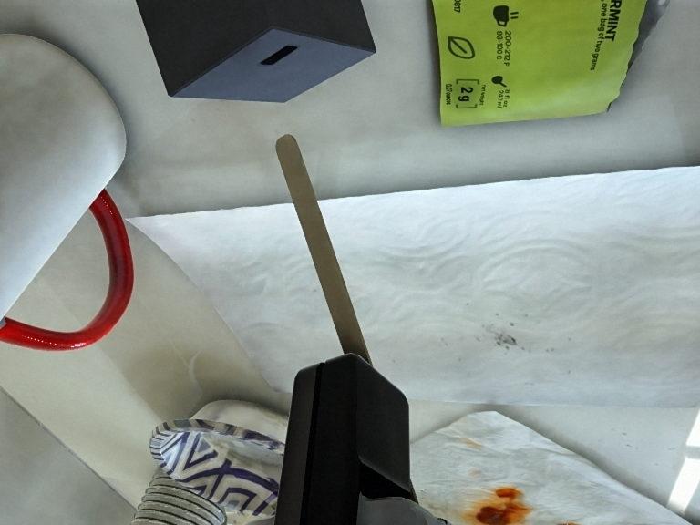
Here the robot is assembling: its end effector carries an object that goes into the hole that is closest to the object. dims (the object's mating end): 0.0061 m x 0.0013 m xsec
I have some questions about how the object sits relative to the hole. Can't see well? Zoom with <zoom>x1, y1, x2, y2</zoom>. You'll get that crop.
<zoom>180, 0, 460, 280</zoom>
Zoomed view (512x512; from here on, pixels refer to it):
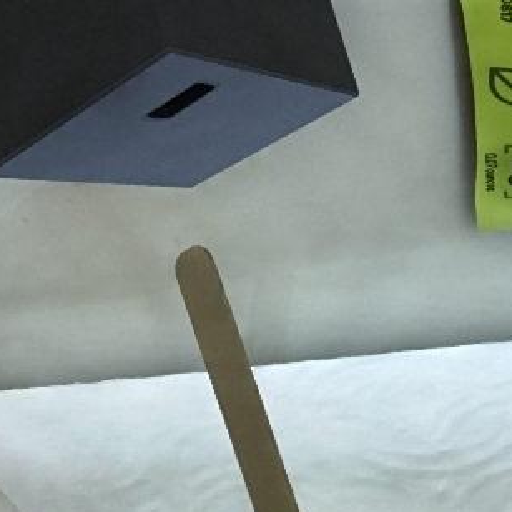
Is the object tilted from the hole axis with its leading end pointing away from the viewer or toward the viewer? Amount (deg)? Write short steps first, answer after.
If it were straight, the object would be seen about 78° from end-on
It's seen about 68° from end-on
Its rear end leans 78 - 68 = 10° toward the viewer, so its leading end points away from the viewer
Final answer: Away, 10°
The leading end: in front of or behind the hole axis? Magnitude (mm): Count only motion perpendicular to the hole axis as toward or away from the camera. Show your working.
Leading end at (188, 250), hole at (181, 101)
Gap along the axis ≈ 18.1 mm
Pushed straight in, it lands at (142, 108)
Its miss has a component of 5.2 px toward the viewer
Scale that way ≈ 2.92 px/mm
Offset = 5.2 / 2.92 = 1.8 mm
Final answer: In front, 1.8 mm
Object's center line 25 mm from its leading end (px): (251, 438)
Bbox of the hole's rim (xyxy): [147, 83, 214, 118]
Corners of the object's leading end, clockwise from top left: (170, 259), (201, 239), (207, 241), (176, 260)
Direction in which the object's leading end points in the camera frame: [-0.32, -0.94, 0.12]
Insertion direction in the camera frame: [-0.31, -0.95, -0.06]
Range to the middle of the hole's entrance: 12.8 cm
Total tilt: 11°
